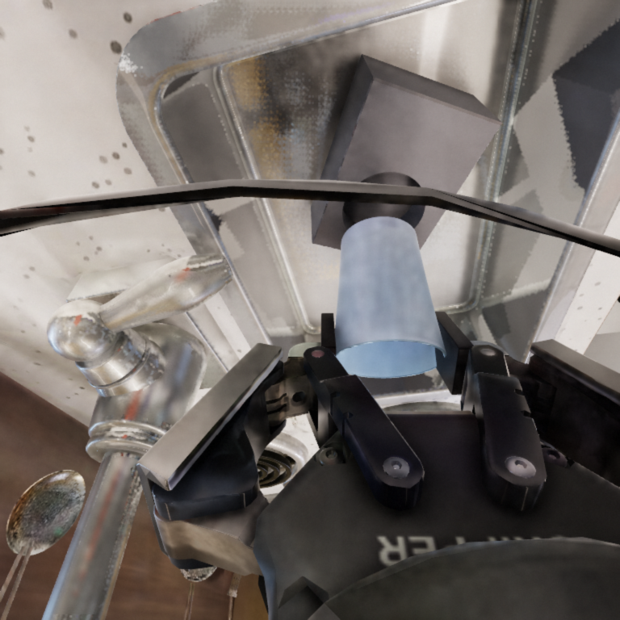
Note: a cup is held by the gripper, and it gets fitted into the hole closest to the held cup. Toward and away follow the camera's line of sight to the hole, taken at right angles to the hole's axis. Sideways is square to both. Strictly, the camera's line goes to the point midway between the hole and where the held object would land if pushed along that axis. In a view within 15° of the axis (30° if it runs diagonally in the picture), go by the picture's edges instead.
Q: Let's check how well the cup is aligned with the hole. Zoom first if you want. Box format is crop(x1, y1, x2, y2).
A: crop(220, 100, 560, 440)
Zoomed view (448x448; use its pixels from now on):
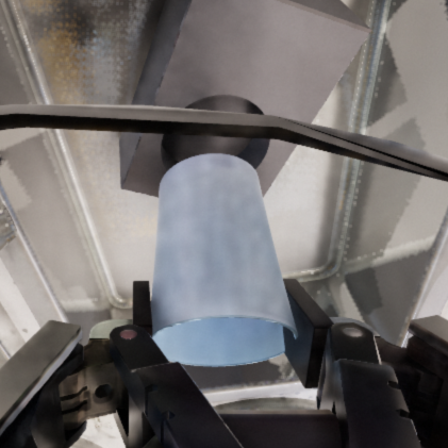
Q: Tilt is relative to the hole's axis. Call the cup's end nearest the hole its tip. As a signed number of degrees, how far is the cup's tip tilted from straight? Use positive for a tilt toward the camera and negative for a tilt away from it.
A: +13°
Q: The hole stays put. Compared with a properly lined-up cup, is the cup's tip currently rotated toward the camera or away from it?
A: The tip is rotated 13° toward the camera.
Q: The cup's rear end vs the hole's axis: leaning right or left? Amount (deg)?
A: 8° left
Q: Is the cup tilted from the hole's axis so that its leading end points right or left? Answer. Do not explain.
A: Right
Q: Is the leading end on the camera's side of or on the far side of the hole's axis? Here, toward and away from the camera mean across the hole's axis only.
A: Far side
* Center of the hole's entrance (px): (214, 146)
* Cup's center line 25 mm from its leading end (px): (212, 238)
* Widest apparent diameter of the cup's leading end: 100 px
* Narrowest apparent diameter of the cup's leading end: 61 px
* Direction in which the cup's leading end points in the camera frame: [0.03, -0.88, 0.47]
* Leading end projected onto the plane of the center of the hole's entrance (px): (203, 169)
